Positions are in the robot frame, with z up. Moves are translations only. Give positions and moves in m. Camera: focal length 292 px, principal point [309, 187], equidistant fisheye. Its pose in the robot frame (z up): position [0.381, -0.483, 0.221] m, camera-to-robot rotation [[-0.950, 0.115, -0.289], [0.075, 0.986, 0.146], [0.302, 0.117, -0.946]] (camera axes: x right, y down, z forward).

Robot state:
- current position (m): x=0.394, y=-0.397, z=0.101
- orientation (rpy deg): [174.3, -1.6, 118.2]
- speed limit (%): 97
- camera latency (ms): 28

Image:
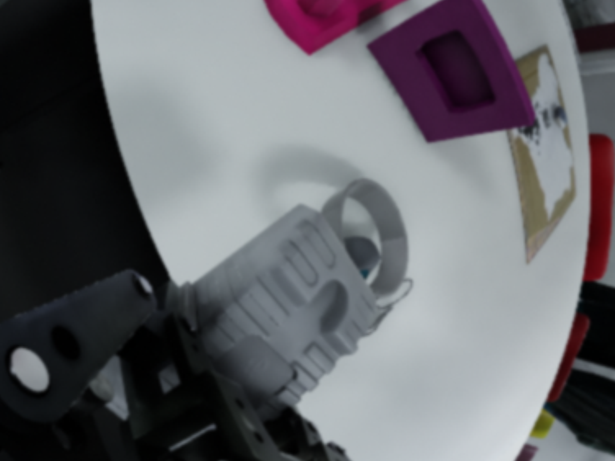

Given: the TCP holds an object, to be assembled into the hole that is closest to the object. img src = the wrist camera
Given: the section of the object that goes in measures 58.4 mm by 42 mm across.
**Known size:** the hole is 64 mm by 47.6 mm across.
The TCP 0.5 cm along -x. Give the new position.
x=0.389, y=-0.397, z=0.101
